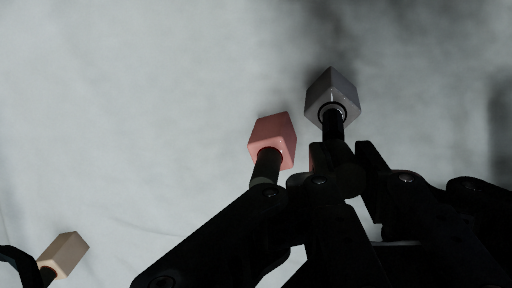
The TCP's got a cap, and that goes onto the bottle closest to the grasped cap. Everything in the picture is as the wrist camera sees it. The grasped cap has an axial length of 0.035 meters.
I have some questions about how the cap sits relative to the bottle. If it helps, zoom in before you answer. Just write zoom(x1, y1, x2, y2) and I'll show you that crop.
zoom(280, 100, 400, 220)
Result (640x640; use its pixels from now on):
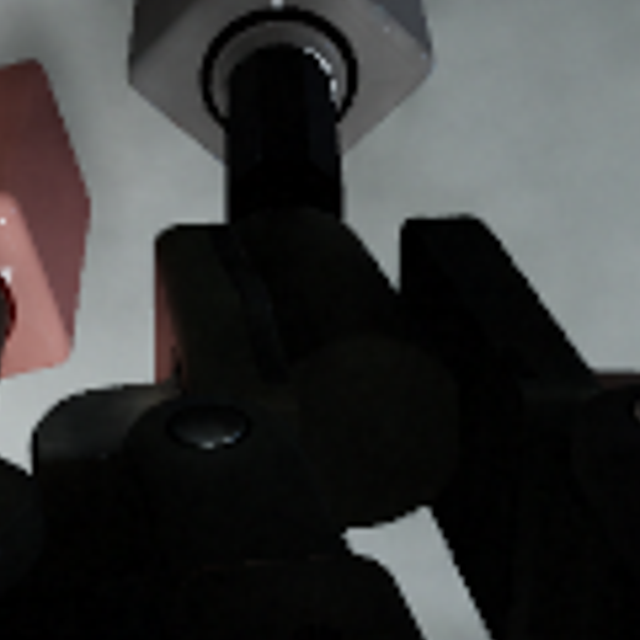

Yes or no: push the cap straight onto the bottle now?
No. Swing the cap's rear end 8.8° left and 11.1° away from the camera, pivoting on its leading end. Then slide it straight on.
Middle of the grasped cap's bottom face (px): (286, 288)
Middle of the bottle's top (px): (284, 211)
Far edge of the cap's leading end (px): (292, 369)
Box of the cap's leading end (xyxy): [198, 205, 374, 370]
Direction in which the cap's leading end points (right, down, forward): [0.04, -0.30, 0.95]
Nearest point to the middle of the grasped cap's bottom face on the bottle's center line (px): (288, 289)
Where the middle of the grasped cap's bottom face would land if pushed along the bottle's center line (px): (283, 210)
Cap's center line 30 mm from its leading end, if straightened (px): (294, 475)
